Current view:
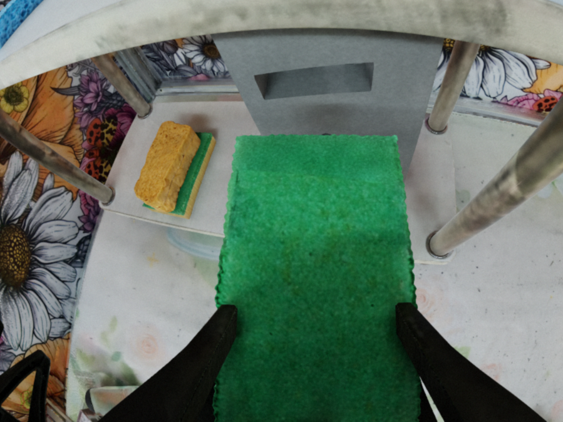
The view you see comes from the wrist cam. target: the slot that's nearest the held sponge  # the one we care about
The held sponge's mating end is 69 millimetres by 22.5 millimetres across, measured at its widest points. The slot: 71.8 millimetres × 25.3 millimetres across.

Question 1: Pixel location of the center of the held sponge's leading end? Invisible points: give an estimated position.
(316, 147)

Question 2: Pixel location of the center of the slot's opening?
(315, 82)

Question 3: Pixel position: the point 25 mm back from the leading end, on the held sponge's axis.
(315, 198)

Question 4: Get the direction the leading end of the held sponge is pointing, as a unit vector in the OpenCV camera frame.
[0.00, -0.89, 0.46]

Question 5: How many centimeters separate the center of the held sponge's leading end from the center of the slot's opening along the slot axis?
5.92 cm

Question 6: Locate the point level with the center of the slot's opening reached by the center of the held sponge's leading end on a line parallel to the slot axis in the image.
(314, 59)

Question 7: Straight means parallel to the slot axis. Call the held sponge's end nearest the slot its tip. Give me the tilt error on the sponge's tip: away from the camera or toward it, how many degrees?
Away from the camera, 2°

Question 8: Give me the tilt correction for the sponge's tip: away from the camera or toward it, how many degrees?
Toward the camera, 2°

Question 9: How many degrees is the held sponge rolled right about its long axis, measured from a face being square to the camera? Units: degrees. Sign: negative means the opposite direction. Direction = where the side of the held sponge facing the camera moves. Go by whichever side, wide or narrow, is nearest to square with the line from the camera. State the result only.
-1

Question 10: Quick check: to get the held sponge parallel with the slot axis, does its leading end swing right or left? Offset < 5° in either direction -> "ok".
ok

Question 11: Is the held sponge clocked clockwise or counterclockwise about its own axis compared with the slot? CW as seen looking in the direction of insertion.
Clockwise

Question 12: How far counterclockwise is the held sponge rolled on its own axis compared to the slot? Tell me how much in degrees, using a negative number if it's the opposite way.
-7

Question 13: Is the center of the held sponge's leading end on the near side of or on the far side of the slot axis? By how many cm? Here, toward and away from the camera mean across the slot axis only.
Near side, 1.84 cm

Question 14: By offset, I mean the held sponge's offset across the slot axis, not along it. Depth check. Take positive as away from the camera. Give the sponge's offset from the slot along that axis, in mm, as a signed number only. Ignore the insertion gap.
-18.4

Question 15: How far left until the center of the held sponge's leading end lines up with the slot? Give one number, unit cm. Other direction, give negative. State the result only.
-0.01
